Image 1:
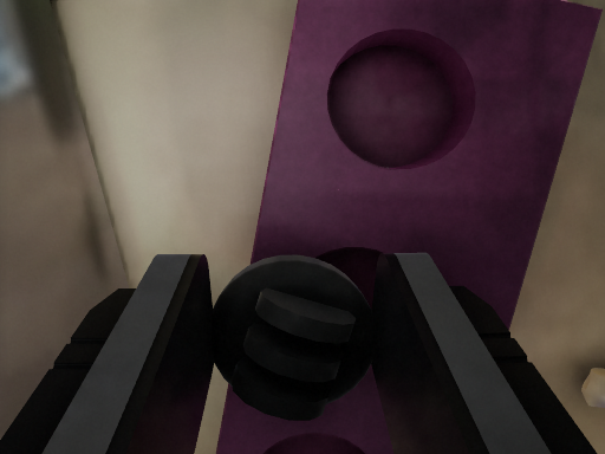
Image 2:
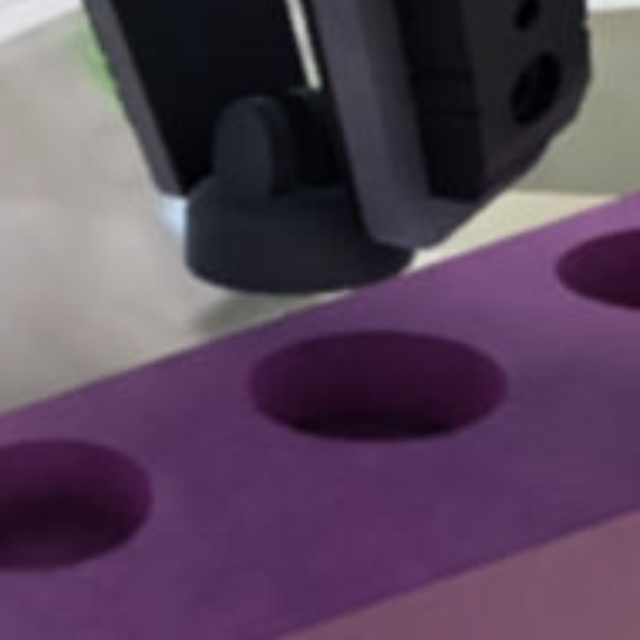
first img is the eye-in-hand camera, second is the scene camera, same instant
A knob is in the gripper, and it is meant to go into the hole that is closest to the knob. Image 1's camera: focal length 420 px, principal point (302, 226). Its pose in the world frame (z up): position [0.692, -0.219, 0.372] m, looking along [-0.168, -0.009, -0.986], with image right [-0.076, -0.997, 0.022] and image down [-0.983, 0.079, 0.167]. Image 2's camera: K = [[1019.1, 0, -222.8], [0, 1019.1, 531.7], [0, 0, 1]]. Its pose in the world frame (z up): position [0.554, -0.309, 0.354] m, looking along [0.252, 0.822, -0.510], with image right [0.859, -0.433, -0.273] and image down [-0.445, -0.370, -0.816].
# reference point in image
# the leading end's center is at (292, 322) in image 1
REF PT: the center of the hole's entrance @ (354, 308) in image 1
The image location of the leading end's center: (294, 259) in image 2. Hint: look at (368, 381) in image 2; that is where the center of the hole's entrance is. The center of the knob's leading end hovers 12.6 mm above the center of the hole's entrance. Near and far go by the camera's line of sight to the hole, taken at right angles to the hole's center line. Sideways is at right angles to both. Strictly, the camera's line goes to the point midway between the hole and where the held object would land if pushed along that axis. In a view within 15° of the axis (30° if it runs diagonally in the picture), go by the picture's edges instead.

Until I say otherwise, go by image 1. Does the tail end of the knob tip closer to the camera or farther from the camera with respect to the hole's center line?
closer

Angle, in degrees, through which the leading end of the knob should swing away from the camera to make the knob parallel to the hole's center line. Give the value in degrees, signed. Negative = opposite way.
-5

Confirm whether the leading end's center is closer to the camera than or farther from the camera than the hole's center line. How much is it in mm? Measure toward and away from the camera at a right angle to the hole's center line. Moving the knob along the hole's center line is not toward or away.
closer, 4.8 mm

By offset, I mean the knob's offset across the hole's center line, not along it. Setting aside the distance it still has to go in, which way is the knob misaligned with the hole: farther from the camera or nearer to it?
Nearer

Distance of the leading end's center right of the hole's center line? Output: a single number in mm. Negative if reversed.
-12.8

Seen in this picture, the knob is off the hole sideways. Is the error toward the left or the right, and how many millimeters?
Toward the left, 12.8 mm

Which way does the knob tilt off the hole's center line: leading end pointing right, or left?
left
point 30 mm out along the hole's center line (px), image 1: (384, 380)
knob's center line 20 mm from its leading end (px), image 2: (304, 96)
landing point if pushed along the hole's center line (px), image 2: (295, 348)
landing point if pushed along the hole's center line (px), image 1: (292, 299)

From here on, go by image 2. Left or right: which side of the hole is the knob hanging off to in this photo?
left
